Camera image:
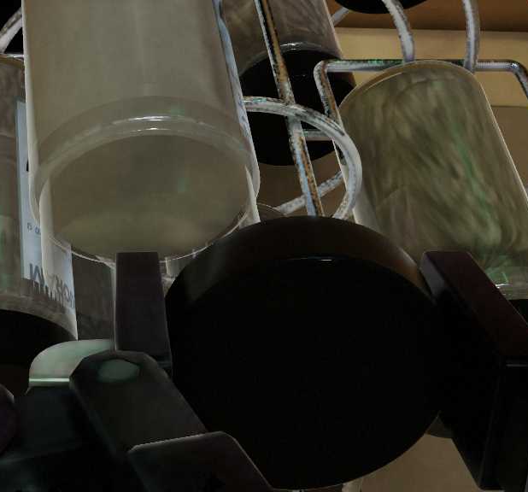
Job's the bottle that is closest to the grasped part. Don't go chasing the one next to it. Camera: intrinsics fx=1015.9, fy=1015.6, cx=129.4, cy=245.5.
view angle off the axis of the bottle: 51°
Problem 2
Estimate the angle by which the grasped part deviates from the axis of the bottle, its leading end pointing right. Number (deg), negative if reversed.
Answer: 1
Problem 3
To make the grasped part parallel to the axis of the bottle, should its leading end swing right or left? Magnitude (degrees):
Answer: left, 1°
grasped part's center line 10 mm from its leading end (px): (303, 374)
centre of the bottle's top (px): (146, 202)
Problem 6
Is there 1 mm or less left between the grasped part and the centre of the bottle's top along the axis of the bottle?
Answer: no
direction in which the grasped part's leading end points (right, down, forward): [0.00, -0.51, 0.86]
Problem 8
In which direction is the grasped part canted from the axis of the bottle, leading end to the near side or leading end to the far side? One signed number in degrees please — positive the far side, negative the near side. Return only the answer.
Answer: 24
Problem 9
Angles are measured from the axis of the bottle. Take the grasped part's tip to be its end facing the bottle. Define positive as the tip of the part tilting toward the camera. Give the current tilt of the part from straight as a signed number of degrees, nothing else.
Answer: -24
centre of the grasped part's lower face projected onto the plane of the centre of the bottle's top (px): (258, 177)
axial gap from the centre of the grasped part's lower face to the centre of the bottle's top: 34.0 mm
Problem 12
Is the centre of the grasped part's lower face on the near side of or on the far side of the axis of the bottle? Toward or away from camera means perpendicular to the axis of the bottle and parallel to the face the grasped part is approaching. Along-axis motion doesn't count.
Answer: near side
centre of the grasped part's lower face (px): (294, 336)
